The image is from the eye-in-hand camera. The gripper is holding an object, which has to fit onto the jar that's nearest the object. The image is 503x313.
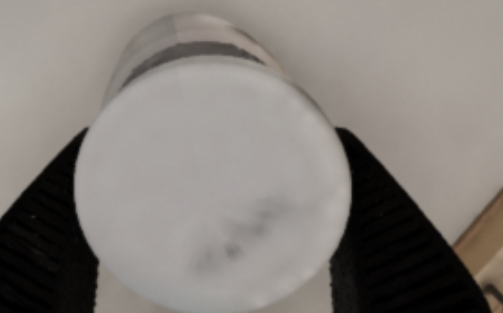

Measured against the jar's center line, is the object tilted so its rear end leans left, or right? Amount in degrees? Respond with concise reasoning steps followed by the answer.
Leading end at (211, 186)
10 mm back along its center line: (209, 205)
If it were straight, that would be at (215, 207)
The difference has a component of 6.2 px left
At about 4.7 px/mm, that's 6.2 / 4.7 = 1.3 mm
Its rear end leans asin(1.3 / 10) = 7° that way, so its leading end points right
Final answer: 7 degrees left
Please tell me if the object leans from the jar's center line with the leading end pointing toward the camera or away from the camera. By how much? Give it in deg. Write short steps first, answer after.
If it were straight, the object would be seen about 27° from end-on
It's seen about 23° from end-on
Its rear end leans 27 - 23 = 4° toward the camera, so its leading end points away from the camera
Final answer: 4 degrees away
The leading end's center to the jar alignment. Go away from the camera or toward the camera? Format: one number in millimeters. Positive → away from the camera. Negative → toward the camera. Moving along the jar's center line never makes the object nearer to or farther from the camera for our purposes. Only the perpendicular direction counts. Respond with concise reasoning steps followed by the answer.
Leading end at (211, 186), jar at (203, 146)
Gap along the axis ≈ 20.1 mm
Pushed straight on, it lands at (203, 154)
Its miss has a component of 7.3 px away from the camera
Scale that way ≈ 3.44 px/mm
Offset = 7.3 / 3.44 = 2.1 mm
Final answer: -2.1
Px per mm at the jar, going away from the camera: 3.5
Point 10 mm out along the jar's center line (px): (207, 161)
